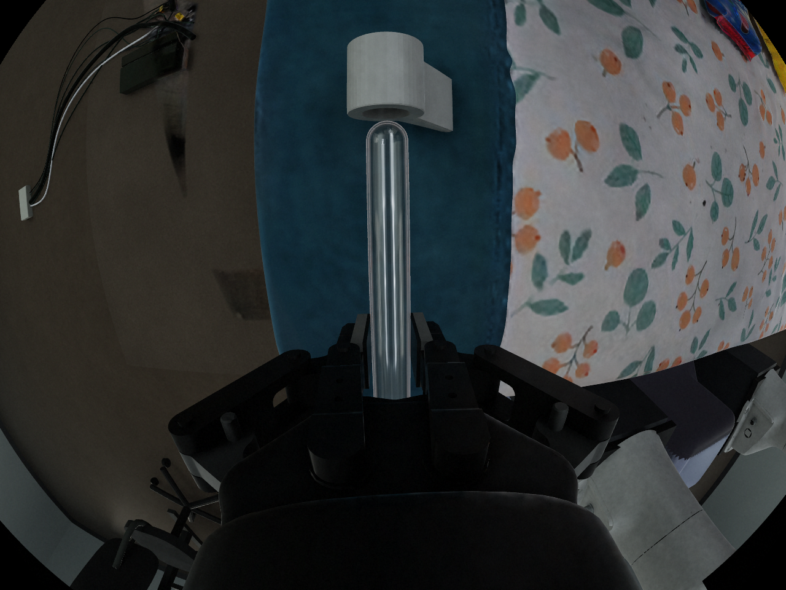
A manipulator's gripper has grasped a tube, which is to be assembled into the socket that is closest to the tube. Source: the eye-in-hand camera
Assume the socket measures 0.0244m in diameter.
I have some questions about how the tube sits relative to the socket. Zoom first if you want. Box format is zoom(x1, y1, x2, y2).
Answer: zoom(260, 50, 510, 300)
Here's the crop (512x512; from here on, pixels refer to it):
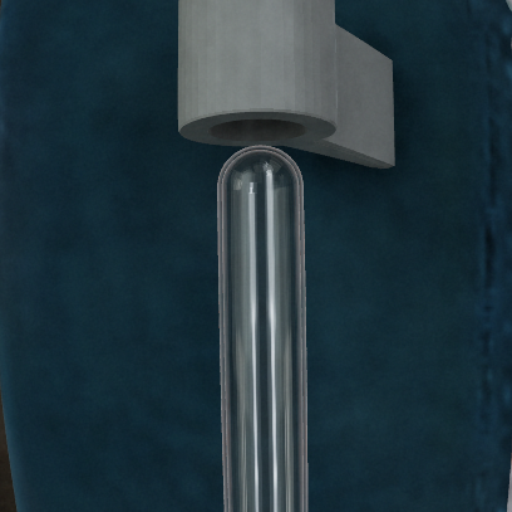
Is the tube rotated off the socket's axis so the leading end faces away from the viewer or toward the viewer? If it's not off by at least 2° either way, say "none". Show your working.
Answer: If it were straight, the tube would be seen about 78° from end-on
It's seen about 71° from end-on
Its tail end leans 78 - 71 = 7° toward the viewer, so its leading end points away from the viewer
=> Away
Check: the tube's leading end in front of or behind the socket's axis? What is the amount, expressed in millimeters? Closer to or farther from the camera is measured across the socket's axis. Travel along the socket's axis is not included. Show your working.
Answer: Leading end at [259, 147], socket at [257, 131]
Gap along the axis ≈ 6.1 mm
Pushed straight in, it lands at [259, 123]
Its miss has a component of 7.6 px toward the viewer
Scale that way ≈ 0.96 px/mm
Offset = 7.6 / 0.96 = 7.9 mm
=> 7.9 mm in front
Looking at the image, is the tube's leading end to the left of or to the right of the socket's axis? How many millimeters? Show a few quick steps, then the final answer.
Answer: Leading end at [259, 147], socket at [257, 131]
Gap along the axis ≈ 6.1 mm
Pushed straight in, it lands at [259, 123]
Its miss has a component of 1.7 px to the right
Scale that way ≈ 4.22 px/mm
Offset = 1.7 / 4.22 = 0.4 mm
=> 0.4 mm right
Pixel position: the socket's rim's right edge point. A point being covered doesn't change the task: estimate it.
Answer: [308, 130]
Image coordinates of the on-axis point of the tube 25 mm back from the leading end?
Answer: [261, 249]
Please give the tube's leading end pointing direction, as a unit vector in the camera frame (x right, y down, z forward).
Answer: [-0.02, -0.98, -0.21]
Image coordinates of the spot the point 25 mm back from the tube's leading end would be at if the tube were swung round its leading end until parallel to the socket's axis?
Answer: [261, 251]
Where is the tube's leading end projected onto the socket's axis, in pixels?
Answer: [258, 154]
